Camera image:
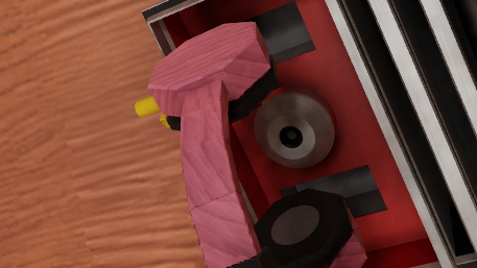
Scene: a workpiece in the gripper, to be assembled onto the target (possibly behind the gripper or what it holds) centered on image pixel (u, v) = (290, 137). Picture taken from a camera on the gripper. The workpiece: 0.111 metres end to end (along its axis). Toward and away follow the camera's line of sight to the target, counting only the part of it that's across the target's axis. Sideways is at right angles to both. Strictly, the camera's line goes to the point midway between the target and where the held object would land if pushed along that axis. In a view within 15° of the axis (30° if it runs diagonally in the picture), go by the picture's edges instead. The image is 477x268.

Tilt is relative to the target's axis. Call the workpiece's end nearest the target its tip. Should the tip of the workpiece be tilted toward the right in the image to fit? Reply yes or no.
yes

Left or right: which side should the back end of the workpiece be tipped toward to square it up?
Left

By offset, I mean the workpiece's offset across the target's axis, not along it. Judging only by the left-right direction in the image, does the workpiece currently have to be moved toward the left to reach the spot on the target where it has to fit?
No

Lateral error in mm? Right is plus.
-12 mm
